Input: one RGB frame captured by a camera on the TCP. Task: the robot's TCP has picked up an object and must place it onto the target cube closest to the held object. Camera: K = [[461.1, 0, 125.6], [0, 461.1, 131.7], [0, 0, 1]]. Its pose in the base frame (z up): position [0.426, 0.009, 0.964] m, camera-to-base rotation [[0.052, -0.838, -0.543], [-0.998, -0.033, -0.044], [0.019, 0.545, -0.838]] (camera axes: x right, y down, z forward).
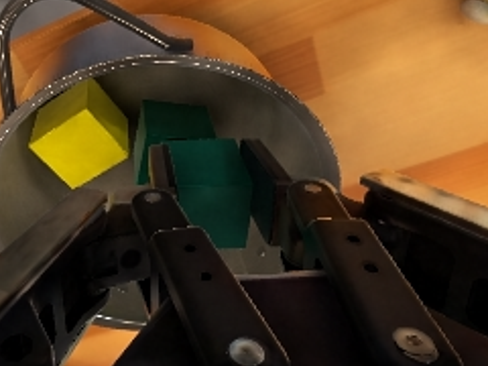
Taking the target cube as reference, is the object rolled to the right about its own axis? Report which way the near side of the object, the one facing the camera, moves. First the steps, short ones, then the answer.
Across its leading end, its midline runs from (158, 171) to (231, 168)
Matched to the target cube, that would run from (158, 166) to (230, 173)
So it's rolled about 9° to the left
Answer: No

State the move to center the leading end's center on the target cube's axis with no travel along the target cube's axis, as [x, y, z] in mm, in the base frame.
[-2.6, 6.8, 0.0]

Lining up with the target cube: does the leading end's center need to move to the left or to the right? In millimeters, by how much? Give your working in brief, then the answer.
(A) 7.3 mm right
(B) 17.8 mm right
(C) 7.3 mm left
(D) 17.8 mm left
Leading end at (194, 170), target cube at (175, 168)
Gap along the axis ≈ 4.4 mm
Pushed straight on, it lands at (193, 163)
Its miss has a component of 18.0 px to the right
Scale that way ≈ 2.46 px/mm
Offset = 18.0 / 2.46 = 7.3 mm
Answer: C

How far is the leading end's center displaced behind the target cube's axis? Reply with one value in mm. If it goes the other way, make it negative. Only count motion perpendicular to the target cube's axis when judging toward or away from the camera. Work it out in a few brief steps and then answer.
Leading end at (194, 170), target cube at (175, 168)
Gap along the axis ≈ 4.4 mm
Pushed straight on, it lands at (193, 163)
Its miss has a component of 1.1 px toward the viewer
Scale that way ≈ 1.94 px/mm
Offset = 1.1 / 1.94 = 0.6 mm
Answer: -0.6

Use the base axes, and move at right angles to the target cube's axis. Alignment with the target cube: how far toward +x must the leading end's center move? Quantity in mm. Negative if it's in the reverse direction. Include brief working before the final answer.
Move to the right ≈ -7.3 mm, along [0.28, -0.96, 0.00]
Move away from the viewer ≈ 0.6 mm, along [-0.96, -0.28, 0.00]
x: -7.3 × 0.28 + 0.6 × -0.96 = -2.6 mm
Answer: -2.6

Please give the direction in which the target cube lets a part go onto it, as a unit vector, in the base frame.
[0.00, 0.00, -1.00]

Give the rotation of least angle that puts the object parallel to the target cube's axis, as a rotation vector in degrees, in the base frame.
[-1, -2, 0]

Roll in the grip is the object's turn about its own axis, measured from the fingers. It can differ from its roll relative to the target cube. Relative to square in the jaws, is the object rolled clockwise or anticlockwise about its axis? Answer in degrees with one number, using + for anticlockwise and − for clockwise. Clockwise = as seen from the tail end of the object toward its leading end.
-1

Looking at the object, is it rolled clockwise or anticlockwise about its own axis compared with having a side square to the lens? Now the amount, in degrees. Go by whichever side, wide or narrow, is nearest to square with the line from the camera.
Clockwise, 17°

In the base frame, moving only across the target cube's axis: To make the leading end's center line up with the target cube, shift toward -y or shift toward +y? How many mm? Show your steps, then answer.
Move to the right ≈ -7.3 mm, along [0.28, -0.96, 0.00]
Move away from the viewer ≈ 0.6 mm, along [-0.96, -0.28, 0.00]
y: -7.3 × -0.96 + 0.6 × -0.28 = 6.8 mm
Answer: +y, 6.8 mm
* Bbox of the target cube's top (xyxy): [134, 134, 219, 198]
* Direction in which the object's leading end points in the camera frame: [-0.04, -0.51, 0.86]
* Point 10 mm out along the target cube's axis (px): (178, 183)
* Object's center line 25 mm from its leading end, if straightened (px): (205, 213)
